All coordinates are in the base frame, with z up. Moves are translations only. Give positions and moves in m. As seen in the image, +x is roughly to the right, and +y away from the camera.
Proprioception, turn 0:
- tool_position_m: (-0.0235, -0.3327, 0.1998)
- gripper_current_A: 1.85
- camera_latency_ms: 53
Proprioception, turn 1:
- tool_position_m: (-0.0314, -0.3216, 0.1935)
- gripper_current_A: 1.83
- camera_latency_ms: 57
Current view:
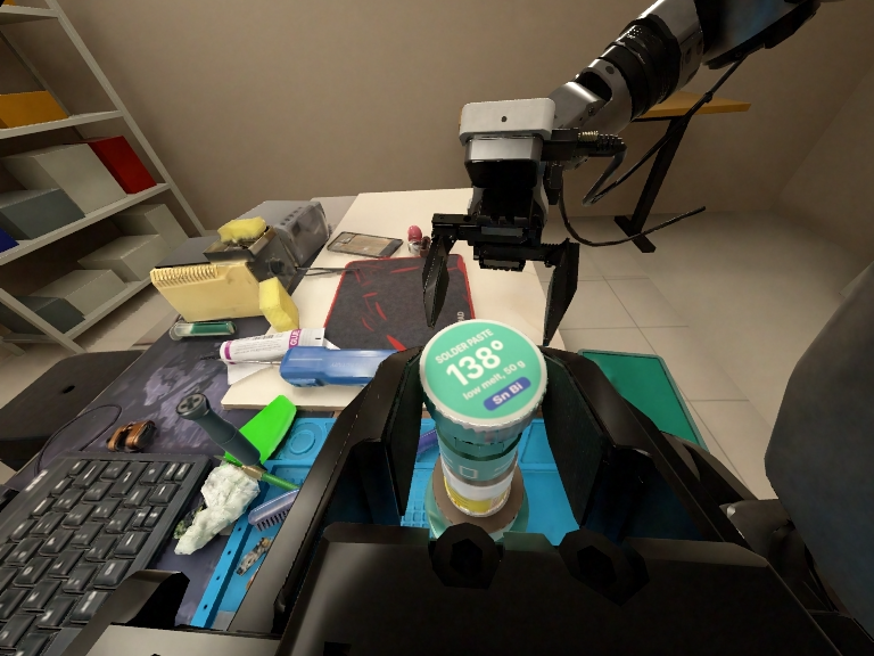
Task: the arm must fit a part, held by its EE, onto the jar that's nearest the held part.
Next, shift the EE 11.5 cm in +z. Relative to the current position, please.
(0.0000, 0.0000, 0.1150)
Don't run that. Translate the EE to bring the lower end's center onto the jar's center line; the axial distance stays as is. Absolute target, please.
(-0.0310, -0.3183, 0.1935)
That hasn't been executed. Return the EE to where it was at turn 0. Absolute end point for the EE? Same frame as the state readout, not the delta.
(-0.0235, -0.3327, 0.1998)
